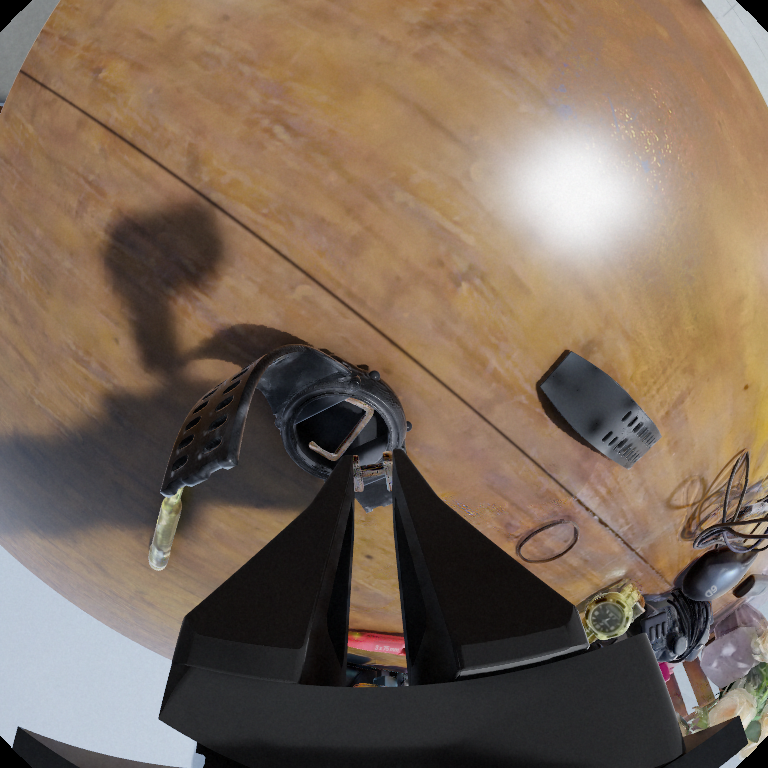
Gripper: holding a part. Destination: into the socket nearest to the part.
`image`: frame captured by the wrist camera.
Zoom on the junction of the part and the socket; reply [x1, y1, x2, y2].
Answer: [260, 270, 540, 550]
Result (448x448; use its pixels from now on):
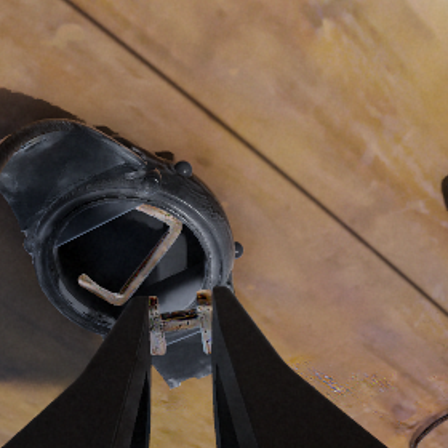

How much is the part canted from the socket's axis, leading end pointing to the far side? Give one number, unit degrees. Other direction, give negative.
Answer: 8

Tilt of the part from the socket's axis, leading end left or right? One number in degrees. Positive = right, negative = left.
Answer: -1

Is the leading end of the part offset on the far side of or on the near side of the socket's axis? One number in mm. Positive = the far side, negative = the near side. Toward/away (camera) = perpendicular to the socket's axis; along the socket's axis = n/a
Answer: -1.7
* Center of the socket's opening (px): x=128, y=270
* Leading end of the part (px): x=180, y=320
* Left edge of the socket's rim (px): x=50, y=260
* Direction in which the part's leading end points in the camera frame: [-0.03, -0.35, 0.94]
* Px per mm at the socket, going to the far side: 3.5
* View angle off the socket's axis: 37°
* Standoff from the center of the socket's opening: 17.1 mm
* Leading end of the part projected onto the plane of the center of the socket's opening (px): x=183, y=270
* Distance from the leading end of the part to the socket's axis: 12.5 mm
